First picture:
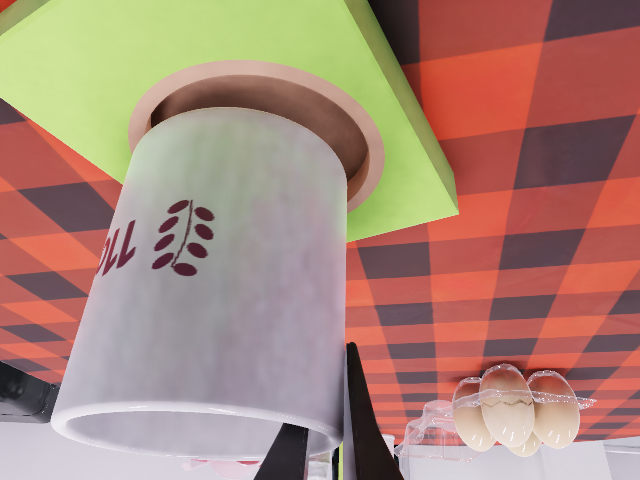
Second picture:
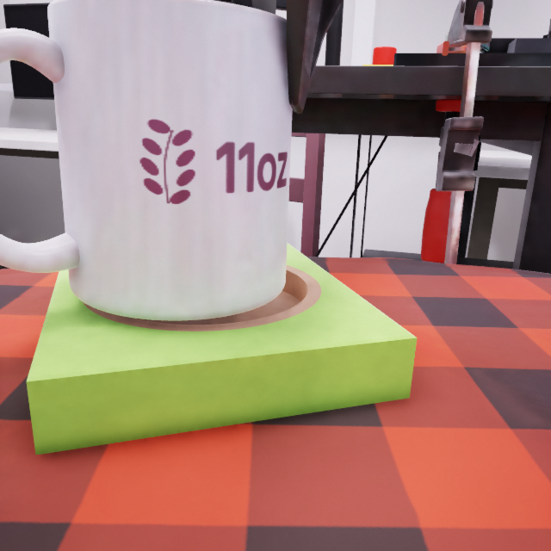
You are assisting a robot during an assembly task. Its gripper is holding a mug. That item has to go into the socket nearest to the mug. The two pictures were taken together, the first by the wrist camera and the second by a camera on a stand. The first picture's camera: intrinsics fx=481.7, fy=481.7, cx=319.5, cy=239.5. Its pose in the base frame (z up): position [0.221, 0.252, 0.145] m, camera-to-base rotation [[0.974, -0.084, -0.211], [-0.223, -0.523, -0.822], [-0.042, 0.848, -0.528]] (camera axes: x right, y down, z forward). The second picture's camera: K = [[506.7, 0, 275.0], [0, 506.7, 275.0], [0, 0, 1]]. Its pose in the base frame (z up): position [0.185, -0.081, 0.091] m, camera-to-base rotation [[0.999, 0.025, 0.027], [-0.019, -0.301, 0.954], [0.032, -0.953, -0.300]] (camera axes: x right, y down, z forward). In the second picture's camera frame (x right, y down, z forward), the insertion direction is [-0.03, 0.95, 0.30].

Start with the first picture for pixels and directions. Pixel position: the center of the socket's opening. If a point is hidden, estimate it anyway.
(258, 164)
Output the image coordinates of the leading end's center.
(242, 181)
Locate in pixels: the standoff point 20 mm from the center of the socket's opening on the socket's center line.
(252, 206)
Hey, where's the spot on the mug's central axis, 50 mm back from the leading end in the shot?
(226, 295)
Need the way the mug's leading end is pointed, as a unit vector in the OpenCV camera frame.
[0.02, -0.85, 0.53]
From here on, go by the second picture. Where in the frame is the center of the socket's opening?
(205, 285)
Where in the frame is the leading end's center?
(181, 284)
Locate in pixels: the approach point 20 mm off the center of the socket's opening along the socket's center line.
(204, 238)
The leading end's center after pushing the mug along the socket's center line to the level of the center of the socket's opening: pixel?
(181, 289)
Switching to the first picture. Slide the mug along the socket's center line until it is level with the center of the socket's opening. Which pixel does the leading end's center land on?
(242, 176)
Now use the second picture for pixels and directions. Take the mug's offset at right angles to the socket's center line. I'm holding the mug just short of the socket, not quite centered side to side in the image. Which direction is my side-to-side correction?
Rightward.
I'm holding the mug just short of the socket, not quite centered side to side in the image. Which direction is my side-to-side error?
Leftward.
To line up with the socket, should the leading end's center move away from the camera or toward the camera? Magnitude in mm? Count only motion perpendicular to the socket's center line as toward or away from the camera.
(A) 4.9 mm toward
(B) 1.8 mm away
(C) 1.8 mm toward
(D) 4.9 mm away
D
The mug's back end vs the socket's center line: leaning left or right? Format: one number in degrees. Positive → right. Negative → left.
1
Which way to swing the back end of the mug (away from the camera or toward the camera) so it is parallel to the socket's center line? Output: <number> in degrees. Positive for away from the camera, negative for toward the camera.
1
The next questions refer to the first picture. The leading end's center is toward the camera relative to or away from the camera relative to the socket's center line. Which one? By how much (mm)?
Away, 9.3 mm
